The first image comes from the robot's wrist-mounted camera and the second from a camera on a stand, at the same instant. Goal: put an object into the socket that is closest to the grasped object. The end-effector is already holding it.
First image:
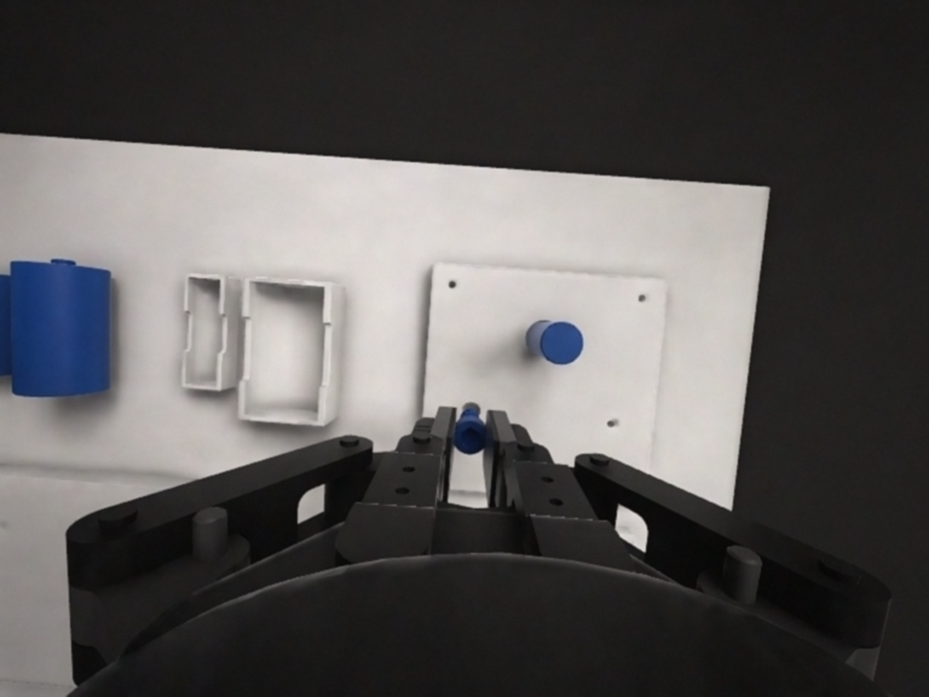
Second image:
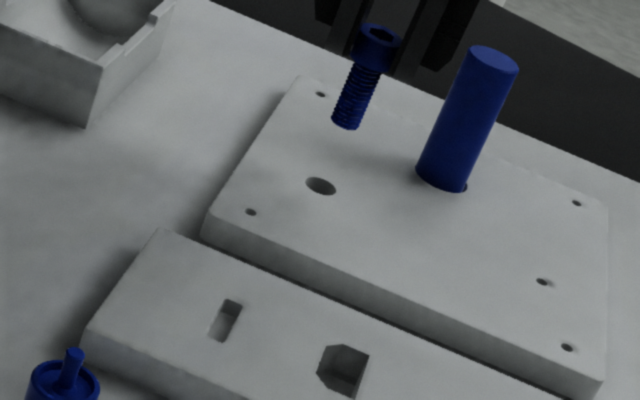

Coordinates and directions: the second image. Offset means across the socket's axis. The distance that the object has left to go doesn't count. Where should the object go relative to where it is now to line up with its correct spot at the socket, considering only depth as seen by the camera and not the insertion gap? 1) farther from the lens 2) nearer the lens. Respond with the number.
2

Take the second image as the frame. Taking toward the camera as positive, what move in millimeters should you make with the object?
1.5 mm

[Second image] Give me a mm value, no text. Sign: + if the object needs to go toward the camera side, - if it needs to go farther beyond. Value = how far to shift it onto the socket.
1.5
